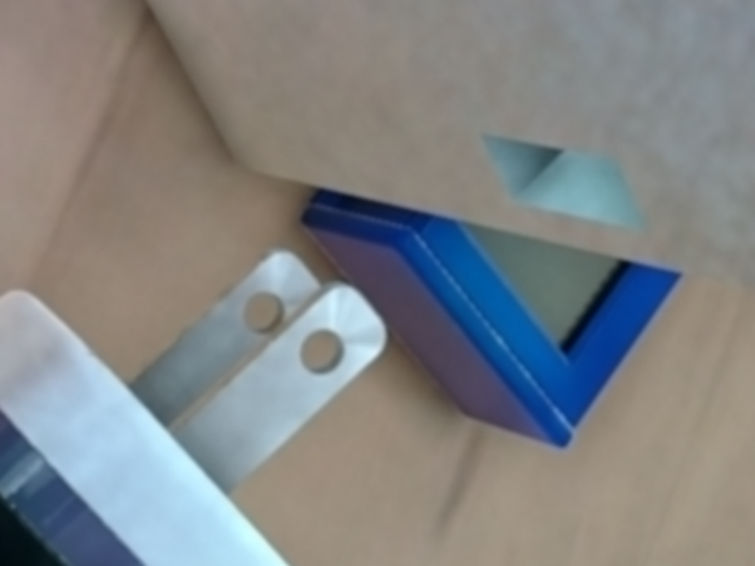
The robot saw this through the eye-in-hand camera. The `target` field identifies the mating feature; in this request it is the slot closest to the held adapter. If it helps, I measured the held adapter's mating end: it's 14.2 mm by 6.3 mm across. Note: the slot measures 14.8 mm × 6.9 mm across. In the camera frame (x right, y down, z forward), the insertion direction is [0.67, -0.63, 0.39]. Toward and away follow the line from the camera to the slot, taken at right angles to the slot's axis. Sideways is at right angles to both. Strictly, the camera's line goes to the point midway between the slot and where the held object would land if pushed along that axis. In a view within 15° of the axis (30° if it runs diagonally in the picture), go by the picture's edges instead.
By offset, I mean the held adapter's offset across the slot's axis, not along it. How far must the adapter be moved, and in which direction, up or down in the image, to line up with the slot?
6 mm down
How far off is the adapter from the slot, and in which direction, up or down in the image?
6 mm up
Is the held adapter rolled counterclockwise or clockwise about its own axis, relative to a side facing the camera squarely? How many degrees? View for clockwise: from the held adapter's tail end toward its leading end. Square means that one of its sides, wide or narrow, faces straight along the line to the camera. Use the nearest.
clockwise, 23 degrees
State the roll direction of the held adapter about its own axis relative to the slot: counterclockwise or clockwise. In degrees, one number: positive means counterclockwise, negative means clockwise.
+11
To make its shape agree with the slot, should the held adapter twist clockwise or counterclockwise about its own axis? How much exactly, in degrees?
clockwise, 11 degrees
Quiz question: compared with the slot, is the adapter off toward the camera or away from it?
Away from it
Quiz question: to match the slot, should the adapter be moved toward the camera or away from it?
Toward it
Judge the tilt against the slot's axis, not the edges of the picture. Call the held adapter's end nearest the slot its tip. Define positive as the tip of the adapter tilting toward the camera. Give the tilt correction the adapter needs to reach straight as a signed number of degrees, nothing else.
-16
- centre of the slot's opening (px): (562, 181)
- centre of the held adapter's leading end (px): (335, 286)
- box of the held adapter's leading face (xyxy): [278, 238, 396, 337]
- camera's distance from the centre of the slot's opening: 16.3 cm
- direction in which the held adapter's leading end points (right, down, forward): [0.73, -0.67, 0.12]
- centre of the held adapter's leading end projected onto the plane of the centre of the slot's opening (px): (502, 127)
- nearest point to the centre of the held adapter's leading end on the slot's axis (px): (397, 343)
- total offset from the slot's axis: 0.006 m
